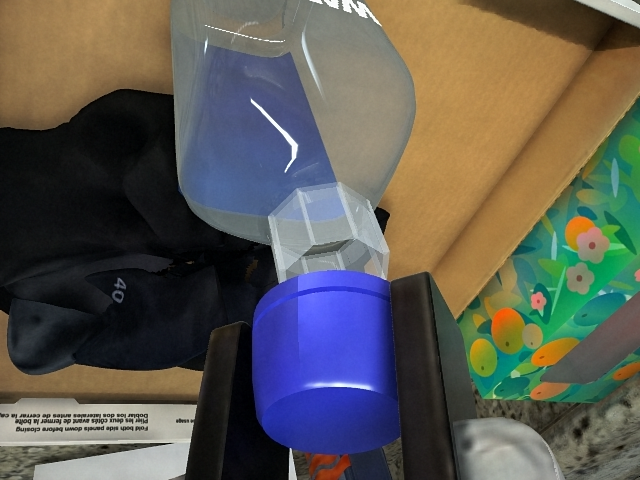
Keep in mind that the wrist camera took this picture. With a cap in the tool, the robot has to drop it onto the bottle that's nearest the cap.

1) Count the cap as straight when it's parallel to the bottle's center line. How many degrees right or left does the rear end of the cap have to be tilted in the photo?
12° right.
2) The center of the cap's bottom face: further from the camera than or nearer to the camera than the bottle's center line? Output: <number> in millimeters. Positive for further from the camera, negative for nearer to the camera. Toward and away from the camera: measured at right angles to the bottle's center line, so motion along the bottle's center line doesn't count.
-4.4
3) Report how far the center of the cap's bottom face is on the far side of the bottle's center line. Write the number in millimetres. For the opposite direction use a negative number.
-4.4
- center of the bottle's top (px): (334, 275)
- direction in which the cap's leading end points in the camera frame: [0.00, -0.72, 0.69]
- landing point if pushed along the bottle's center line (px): (319, 266)
